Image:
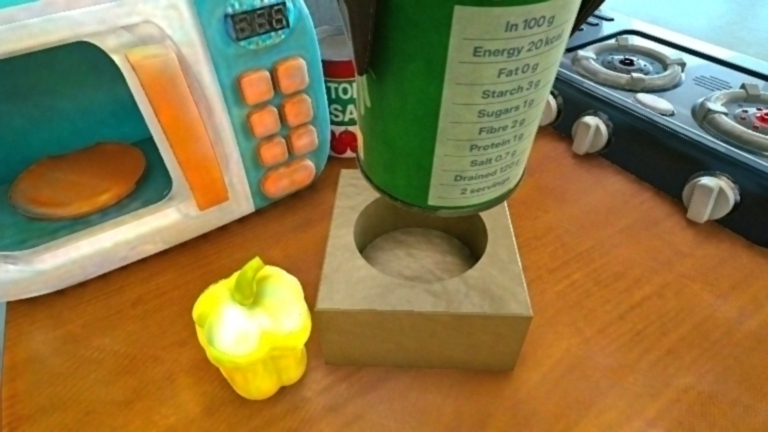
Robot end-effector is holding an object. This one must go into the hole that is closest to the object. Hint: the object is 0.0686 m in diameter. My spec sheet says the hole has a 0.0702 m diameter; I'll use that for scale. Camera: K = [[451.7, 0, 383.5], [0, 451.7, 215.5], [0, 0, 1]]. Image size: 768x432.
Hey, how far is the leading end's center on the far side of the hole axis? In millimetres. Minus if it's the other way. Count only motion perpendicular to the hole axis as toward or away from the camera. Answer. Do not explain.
-15.7
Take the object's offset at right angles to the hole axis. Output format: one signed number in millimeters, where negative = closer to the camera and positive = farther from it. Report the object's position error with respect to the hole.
-15.7
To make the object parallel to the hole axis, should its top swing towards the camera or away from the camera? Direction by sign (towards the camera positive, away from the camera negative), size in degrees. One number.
-6
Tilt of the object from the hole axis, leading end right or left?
Left
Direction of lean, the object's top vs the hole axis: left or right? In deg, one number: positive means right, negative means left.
3
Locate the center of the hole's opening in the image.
(420, 230)
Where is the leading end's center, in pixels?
(439, 153)
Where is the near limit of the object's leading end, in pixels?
(436, 216)
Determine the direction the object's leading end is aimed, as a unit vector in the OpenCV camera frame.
[-0.02, 0.66, 0.75]
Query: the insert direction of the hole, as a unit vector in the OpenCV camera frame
[0.01, 0.74, 0.68]
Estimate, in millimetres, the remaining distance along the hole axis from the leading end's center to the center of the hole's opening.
59.8 mm
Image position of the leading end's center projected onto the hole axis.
(425, 132)
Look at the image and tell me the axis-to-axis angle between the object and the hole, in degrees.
7
